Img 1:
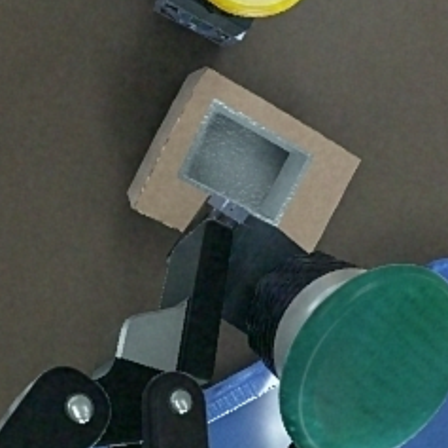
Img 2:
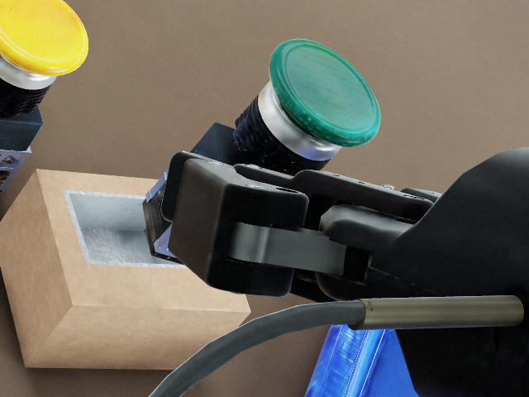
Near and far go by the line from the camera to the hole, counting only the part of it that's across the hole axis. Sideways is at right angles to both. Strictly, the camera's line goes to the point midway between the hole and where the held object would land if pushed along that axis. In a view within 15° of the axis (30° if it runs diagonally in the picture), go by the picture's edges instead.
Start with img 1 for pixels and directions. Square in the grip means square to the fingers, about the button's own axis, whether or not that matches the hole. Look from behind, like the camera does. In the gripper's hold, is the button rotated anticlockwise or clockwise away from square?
It's rotated clockwise by 12 degrees.
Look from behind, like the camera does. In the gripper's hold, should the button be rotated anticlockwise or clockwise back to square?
It should be rotated anticlockwise by 12 degrees.
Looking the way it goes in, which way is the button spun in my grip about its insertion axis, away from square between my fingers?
Clockwise
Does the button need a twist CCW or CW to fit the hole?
It needs an 11° twist CCW.
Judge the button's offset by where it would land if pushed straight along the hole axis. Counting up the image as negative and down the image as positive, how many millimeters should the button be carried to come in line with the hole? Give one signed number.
-23.6 mm
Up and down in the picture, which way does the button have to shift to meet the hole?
Up
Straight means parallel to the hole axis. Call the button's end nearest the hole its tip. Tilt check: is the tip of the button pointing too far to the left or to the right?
left
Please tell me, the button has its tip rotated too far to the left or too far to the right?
Too far to the left.
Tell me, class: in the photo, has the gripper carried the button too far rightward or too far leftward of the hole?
It has carried it too far leftward.
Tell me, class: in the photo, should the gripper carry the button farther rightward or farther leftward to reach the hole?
It should carry it farther rightward.
